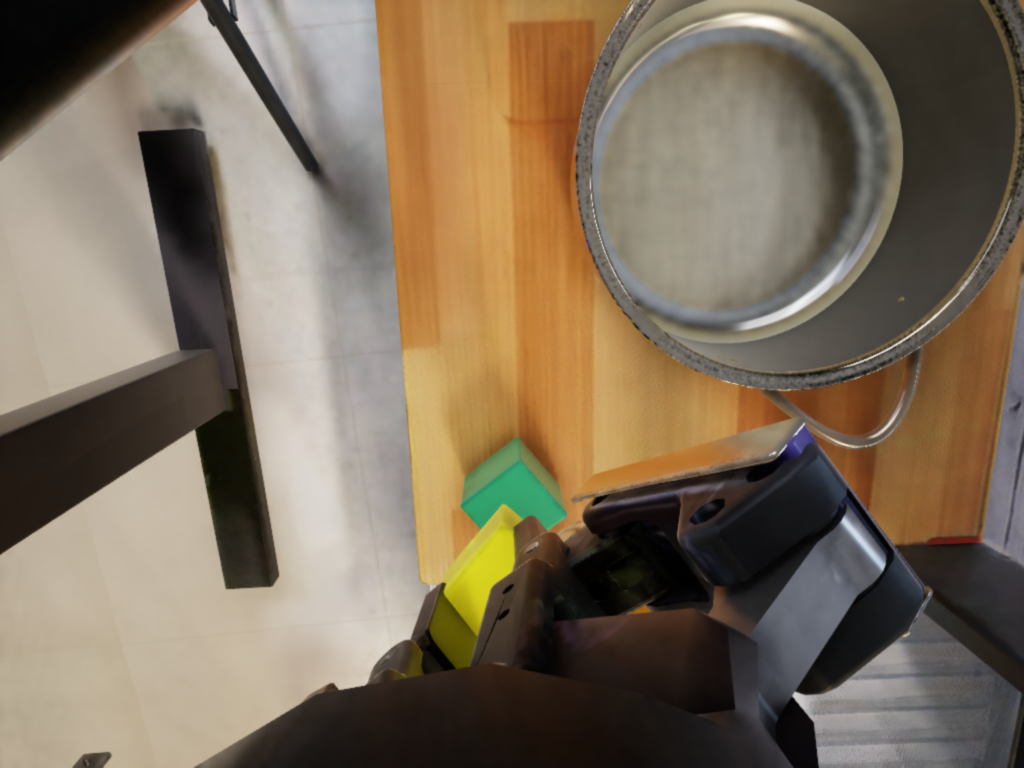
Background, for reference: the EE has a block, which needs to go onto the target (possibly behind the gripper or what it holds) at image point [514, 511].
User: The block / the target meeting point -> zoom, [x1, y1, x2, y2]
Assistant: [370, 420, 610, 660]
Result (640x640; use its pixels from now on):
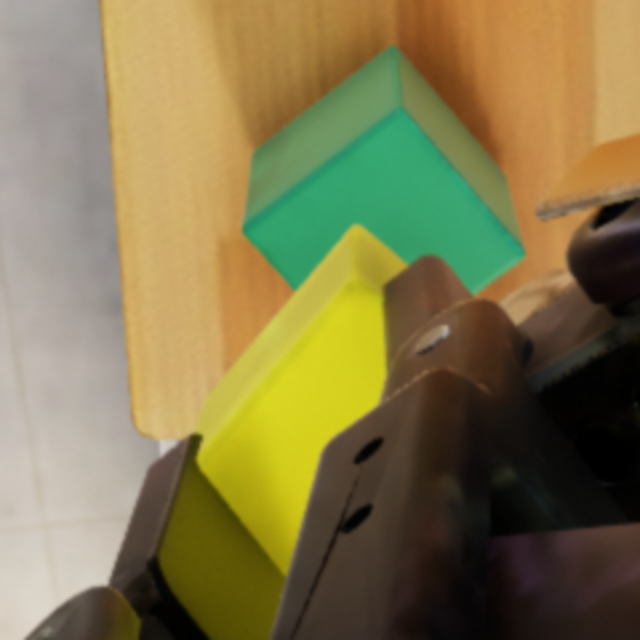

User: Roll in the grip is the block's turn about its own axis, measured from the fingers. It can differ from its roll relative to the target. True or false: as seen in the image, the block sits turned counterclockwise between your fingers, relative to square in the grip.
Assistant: True

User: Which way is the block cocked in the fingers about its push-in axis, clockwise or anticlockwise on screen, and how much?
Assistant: anticlockwise, 12.0°

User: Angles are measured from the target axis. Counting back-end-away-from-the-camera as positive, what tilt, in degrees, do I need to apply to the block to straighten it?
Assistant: 12.6 degrees

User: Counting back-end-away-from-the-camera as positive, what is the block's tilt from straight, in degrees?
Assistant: -12.6 degrees

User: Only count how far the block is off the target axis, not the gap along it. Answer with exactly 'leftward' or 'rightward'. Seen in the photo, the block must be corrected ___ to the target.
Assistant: rightward

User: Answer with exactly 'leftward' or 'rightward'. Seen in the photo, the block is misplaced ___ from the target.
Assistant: leftward

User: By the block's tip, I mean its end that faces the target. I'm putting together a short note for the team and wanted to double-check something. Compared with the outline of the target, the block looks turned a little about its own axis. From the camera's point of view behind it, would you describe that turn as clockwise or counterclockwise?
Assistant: Counterclockwise

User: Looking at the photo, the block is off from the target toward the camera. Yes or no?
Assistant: No
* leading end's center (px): (370, 387)
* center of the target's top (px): (384, 244)
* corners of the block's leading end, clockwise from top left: (356, 219), (538, 373), (383, 554), (201, 400)
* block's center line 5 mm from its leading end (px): (369, 400)
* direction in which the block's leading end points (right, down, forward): [0.00, -0.01, 1.00]
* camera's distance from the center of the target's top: 23.5 cm

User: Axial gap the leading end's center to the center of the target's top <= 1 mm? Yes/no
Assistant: no
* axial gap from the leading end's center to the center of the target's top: 3.18 cm
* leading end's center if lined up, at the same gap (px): (391, 357)
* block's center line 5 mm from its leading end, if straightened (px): (370, 408)
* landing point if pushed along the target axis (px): (365, 270)
